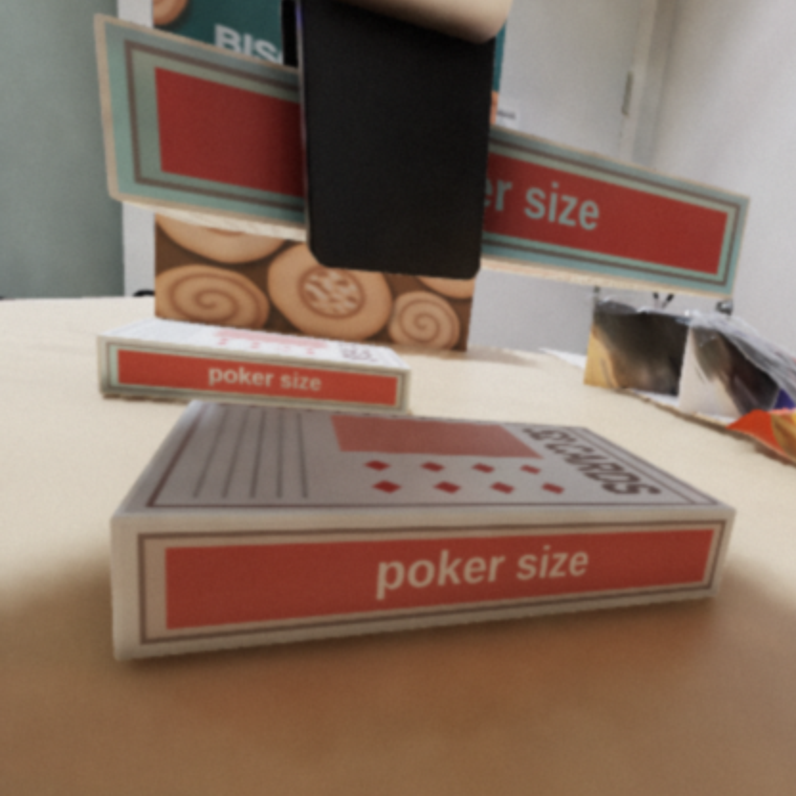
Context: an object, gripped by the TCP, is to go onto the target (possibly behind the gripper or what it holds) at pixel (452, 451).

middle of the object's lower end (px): (448, 260)
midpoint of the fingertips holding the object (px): (364, 268)
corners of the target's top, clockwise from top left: (188, 398), (587, 426), (742, 509), (102, 517)
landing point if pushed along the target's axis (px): (431, 435)
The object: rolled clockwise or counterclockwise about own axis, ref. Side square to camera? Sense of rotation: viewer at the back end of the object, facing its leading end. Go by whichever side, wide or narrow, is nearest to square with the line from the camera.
counterclockwise
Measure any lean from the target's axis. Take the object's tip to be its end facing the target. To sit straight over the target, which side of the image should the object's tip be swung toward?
Left
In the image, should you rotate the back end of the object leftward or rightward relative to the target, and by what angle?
Rightward, 2°
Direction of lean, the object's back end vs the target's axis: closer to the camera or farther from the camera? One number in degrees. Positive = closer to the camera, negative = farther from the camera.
1
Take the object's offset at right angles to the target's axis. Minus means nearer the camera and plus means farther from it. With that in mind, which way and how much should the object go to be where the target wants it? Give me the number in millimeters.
-11.3 mm
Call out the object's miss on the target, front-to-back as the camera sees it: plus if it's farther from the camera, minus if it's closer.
+11.3 mm
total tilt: 3 degrees
